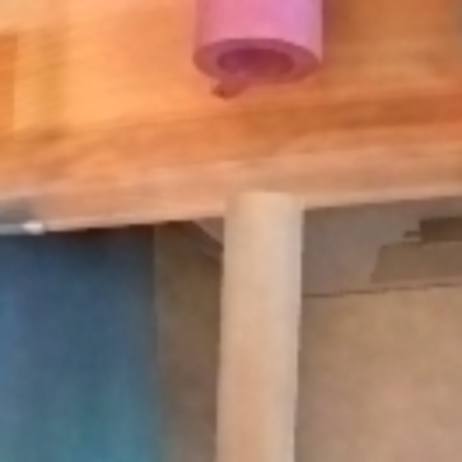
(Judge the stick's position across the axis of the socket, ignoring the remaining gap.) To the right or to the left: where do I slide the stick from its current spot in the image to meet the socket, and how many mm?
To the left, 3 mm
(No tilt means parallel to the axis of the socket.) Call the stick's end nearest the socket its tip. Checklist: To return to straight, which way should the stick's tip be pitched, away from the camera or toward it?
The tip should be pitched 4° away from the camera.
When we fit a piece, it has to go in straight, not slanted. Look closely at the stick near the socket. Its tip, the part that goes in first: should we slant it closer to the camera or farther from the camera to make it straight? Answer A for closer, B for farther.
B
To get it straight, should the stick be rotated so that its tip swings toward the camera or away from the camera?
Away from the camera
